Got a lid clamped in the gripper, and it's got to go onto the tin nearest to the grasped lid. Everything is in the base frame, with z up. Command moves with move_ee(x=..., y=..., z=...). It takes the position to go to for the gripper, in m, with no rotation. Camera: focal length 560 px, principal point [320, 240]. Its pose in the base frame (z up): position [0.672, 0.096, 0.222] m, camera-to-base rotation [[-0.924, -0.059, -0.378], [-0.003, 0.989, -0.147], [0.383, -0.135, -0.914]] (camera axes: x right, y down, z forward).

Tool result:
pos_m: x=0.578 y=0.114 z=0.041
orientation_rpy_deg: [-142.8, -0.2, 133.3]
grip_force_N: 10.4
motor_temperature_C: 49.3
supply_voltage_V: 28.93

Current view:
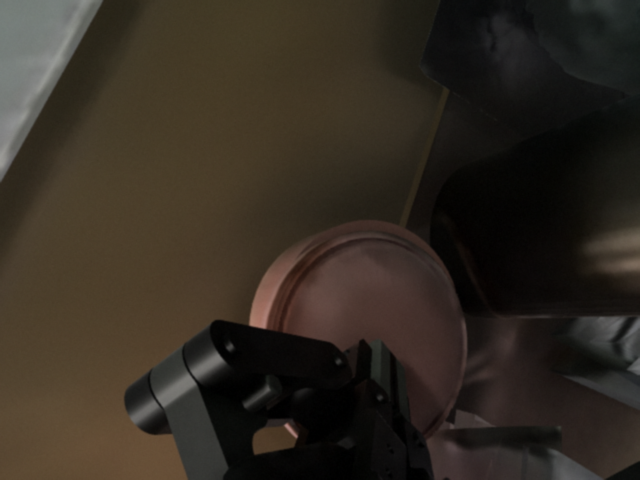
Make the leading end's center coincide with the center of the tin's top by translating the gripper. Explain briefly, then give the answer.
Now at x=0.578 y=0.114 z=0.041
Move by x=-0.007 y=-0.007 z=-0.004
x: 0.578 - 0.007 = 0.571
y: 0.114 - 0.007 = 0.107
z: 0.041 - 0.004 = 0.037
=> move_ee(x=0.571, y=0.107, z=0.037)
